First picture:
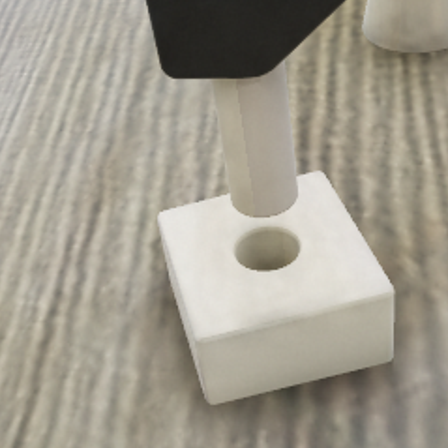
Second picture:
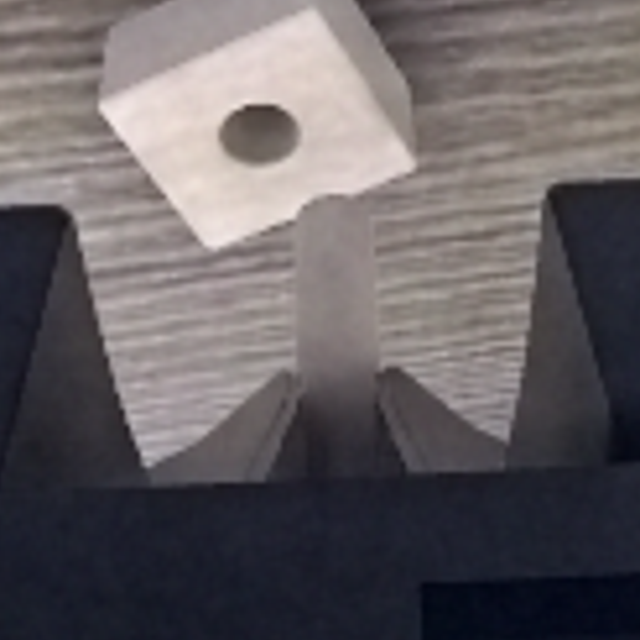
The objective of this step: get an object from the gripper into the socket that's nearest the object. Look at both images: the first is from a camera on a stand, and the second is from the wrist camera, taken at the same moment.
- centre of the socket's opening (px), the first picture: (266, 246)
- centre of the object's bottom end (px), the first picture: (264, 199)
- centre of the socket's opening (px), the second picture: (260, 137)
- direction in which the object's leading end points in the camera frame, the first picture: [0.23, 0.74, 0.63]
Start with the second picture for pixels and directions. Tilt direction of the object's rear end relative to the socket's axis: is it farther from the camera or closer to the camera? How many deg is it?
1.0 degrees farther
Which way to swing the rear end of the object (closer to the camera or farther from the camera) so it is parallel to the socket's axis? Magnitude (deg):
1.0 degrees closer
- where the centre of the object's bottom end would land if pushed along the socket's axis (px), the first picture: (273, 286)
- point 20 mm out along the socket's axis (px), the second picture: (259, 263)
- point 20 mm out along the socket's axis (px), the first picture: (255, 139)
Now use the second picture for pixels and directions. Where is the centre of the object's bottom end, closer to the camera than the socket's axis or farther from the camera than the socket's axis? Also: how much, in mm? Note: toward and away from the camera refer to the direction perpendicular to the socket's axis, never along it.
2.5 mm closer
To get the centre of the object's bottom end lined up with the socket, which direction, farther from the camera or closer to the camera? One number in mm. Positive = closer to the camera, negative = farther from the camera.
-2.5
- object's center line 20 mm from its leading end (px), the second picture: (336, 369)
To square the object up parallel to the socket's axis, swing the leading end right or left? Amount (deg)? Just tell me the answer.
1.2 degrees left
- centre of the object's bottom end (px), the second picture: (333, 219)
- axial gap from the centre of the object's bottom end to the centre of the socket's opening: 16.4 mm
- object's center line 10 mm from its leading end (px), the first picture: (257, 136)
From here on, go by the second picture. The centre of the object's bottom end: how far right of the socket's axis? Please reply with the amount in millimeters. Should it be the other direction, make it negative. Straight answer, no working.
8.4
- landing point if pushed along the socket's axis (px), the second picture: (328, 119)
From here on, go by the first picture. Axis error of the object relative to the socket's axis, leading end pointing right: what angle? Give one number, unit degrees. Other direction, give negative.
0.7
